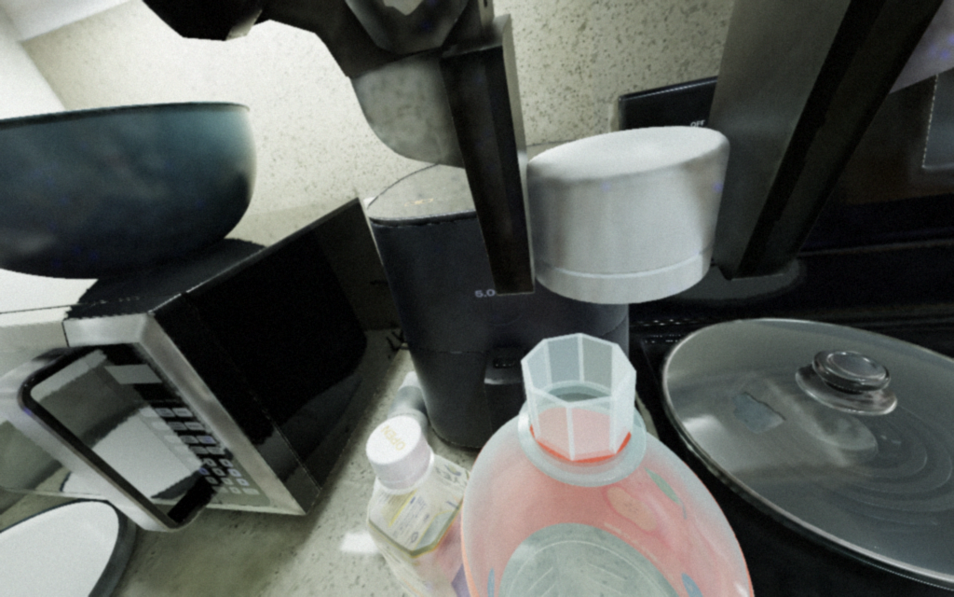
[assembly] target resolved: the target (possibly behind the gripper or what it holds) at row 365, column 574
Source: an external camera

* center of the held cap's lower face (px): (613, 259)
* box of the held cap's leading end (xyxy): [532, 225, 709, 306]
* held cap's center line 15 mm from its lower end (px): (613, 181)
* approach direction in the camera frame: [0.18, 0.86, 0.48]
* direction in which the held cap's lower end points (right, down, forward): [0.22, 0.82, 0.53]
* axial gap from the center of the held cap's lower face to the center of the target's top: 25.9 mm
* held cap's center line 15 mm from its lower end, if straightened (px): (614, 179)
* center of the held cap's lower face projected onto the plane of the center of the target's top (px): (611, 361)
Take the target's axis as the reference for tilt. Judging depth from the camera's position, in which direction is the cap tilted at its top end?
Toward the camera's position
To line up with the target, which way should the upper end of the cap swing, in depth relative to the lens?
Away from the lens
